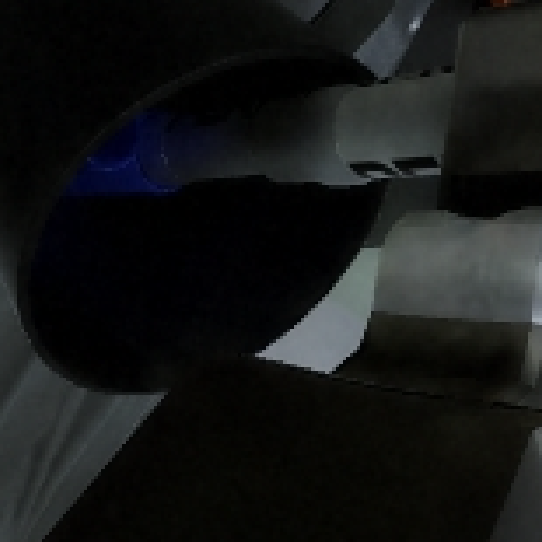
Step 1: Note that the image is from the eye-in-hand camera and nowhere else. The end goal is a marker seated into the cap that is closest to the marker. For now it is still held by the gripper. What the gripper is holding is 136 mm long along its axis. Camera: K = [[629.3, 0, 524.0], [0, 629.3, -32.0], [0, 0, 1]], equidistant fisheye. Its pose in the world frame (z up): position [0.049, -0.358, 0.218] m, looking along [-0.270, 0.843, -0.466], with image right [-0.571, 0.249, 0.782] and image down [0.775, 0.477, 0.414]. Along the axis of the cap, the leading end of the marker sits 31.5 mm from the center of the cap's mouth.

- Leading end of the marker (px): (251, 144)
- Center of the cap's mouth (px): (109, 124)
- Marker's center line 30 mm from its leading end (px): (387, 130)
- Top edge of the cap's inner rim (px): (106, 85)
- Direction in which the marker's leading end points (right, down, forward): [-0.90, 0.22, 0.37]
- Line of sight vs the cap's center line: 40 degrees
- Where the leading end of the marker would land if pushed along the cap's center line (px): (132, 150)
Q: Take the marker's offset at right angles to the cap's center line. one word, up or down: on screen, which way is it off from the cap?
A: down
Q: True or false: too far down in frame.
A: True
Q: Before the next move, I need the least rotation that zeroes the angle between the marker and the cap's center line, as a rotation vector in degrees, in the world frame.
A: [-8, -3, -7]
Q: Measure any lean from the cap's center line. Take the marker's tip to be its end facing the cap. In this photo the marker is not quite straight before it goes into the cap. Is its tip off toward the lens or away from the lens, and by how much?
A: Away from the lens, 11°
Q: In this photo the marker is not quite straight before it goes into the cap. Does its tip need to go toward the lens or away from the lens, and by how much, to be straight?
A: Toward the lens, 11°
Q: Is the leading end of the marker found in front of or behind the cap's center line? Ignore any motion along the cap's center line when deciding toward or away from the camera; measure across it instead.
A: Behind
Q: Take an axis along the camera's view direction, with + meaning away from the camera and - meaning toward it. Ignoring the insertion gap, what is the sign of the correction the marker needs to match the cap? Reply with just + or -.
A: -
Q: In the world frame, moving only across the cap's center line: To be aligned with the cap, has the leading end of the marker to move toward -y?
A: Yes
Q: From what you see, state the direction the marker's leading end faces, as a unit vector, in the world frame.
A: [0.59, 0.19, -0.78]
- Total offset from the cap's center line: 7.7 mm
